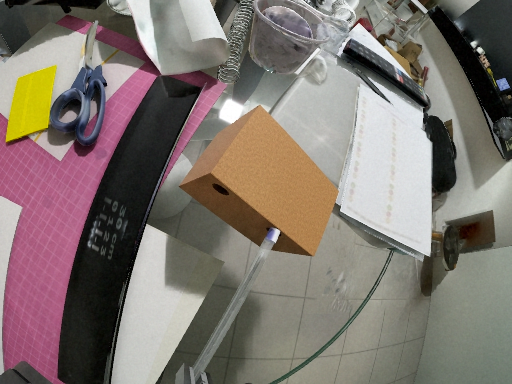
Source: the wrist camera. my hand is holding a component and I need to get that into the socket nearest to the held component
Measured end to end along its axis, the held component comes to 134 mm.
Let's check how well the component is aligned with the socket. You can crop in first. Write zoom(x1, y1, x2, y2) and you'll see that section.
zoom(230, 180, 330, 280)
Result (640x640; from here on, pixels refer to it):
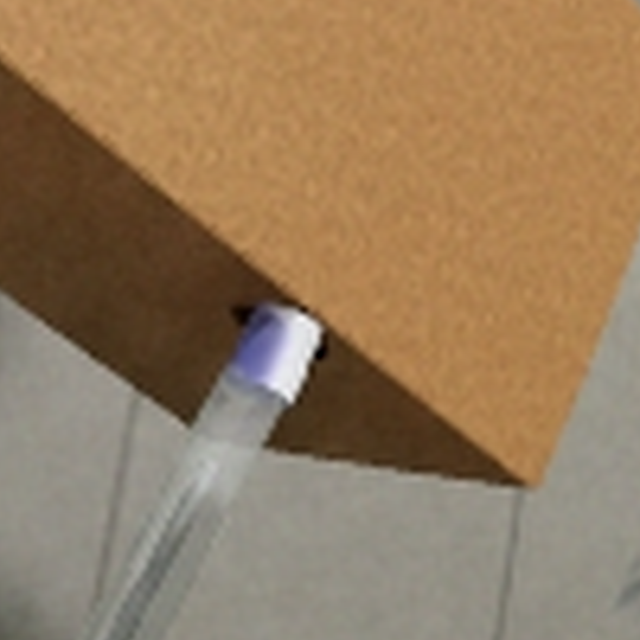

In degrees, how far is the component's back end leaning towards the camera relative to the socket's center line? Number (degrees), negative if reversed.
+1

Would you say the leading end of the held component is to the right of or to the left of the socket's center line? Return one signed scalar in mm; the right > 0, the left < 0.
+0.2

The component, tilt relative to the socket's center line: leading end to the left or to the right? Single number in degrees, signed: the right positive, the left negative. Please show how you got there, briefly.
Leading end at (289, 317)
30 mm back along its center line: (161, 565)
If it were straight, that would be at (163, 566)
The difference has a component of 1.7 px to the left
At about 9.85 px/mm, that's 1.7 / 9.85 = 0.2 mm
Its back end leans asin(0.2 / 30) = 0° that way
Answer: 0
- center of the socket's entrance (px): (280, 332)
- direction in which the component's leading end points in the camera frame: [0.45, -0.79, 0.42]

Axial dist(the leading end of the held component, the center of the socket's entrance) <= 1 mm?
yes
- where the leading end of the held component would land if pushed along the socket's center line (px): (289, 317)
